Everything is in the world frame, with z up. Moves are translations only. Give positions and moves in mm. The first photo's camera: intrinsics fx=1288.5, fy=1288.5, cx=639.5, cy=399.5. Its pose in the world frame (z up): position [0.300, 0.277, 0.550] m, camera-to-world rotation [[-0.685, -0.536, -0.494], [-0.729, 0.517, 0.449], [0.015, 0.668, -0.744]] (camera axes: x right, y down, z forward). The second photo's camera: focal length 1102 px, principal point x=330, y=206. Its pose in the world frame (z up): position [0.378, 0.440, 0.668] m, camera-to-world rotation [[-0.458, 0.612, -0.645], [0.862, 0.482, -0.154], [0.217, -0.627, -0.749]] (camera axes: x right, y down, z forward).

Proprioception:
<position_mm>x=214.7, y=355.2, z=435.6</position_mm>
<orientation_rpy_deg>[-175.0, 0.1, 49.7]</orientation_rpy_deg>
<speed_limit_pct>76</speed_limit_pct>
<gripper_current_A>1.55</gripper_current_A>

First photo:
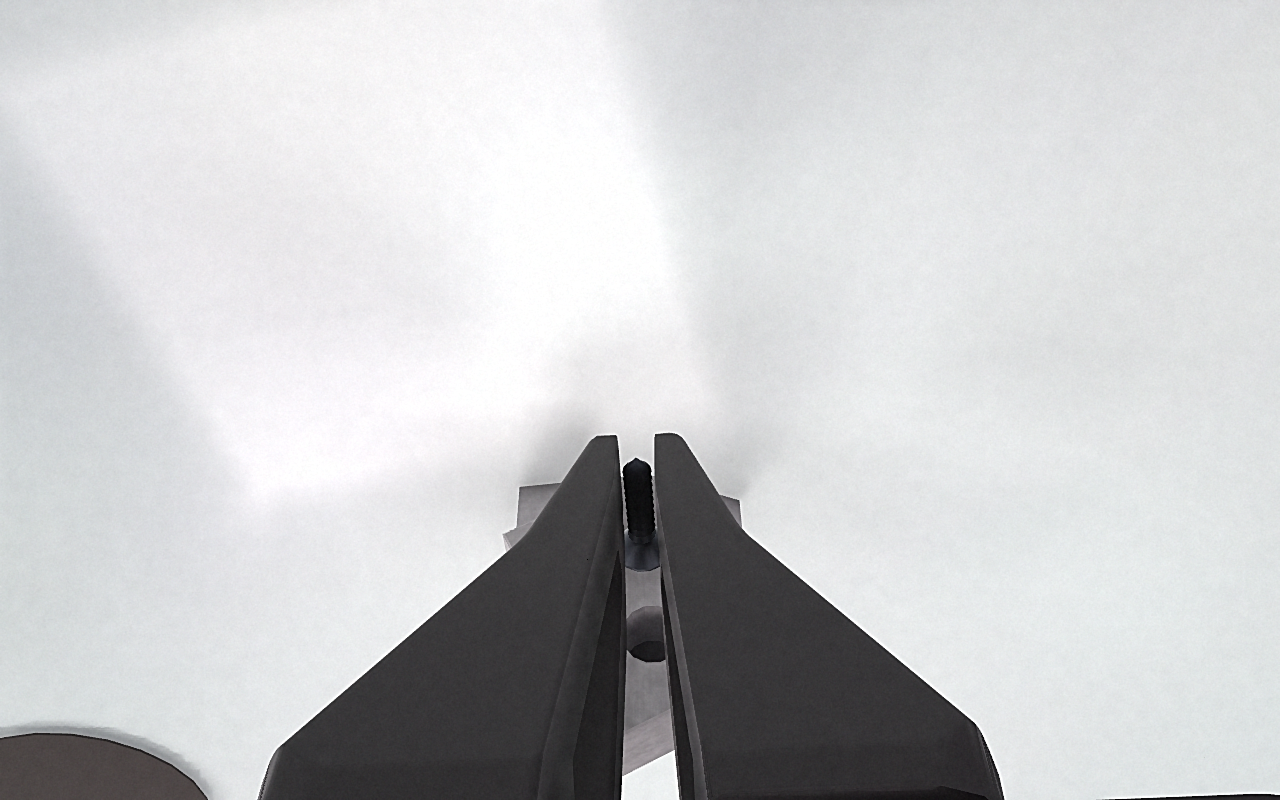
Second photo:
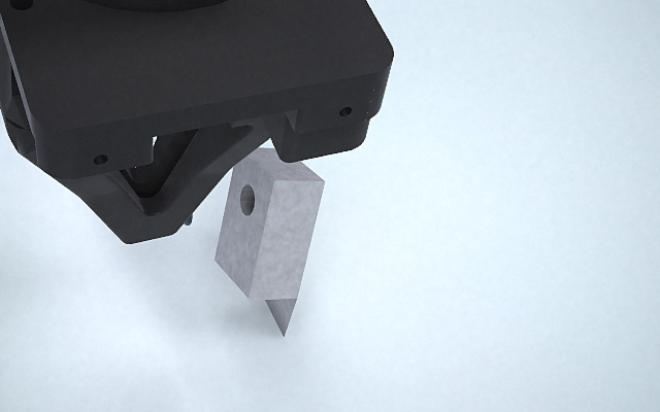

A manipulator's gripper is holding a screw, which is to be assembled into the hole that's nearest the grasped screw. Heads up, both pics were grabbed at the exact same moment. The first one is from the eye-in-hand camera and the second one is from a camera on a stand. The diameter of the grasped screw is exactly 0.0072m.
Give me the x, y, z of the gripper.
x=214.7, y=355.2, z=435.6
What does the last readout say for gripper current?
1.55 A
